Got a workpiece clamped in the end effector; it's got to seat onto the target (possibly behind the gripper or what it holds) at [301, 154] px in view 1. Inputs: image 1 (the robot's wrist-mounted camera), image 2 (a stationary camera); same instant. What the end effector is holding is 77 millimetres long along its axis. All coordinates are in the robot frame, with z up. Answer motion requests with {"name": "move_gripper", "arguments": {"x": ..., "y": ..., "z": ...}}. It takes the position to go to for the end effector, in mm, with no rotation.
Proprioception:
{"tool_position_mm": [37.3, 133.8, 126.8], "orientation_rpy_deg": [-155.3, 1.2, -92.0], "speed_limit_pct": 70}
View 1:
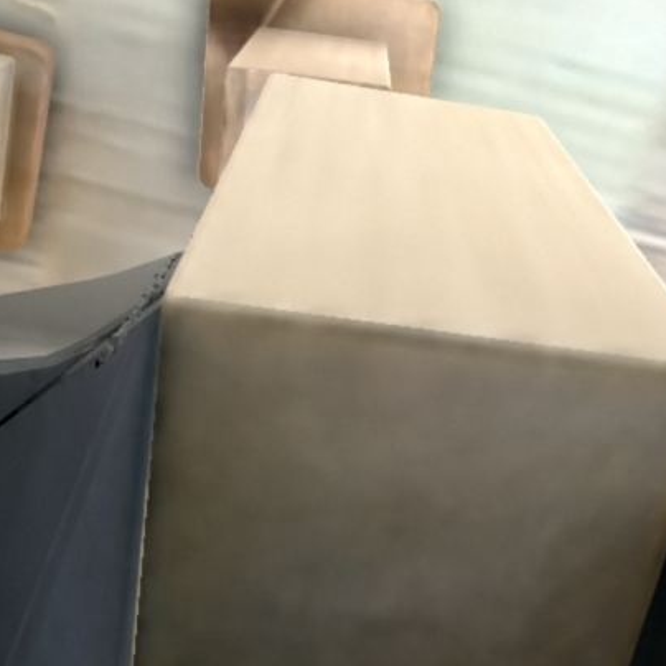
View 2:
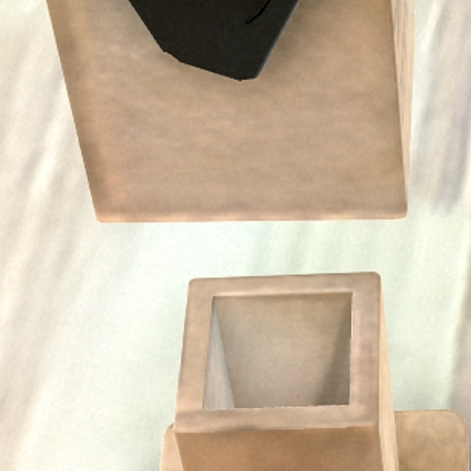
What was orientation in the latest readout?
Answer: [-155.3, 1.2, -92.0]
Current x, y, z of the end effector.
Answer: [37.3, 133.8, 126.8]
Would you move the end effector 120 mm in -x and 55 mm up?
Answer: {"name": "move_gripper", "arguments": {"x": -82.7, "y": 133.8, "z": 181.8}}
